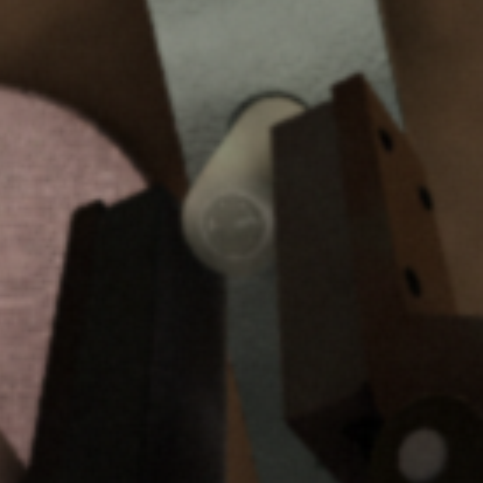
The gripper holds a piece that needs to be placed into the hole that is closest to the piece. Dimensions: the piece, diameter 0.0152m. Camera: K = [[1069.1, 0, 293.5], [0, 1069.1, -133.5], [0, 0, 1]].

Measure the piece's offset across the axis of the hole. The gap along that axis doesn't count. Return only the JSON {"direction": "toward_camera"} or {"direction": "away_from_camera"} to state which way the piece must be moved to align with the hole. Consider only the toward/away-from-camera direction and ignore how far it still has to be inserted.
{"direction": "away_from_camera"}

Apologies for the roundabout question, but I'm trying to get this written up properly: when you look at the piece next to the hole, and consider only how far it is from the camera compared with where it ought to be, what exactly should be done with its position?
Move it farther from the camera

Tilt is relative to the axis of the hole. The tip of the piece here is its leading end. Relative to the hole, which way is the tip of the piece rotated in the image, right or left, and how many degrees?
Right, 5 degrees

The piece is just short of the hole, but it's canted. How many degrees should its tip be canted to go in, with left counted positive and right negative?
+5°

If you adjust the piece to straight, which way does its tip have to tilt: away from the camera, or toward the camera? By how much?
Toward the camera, 2 degrees
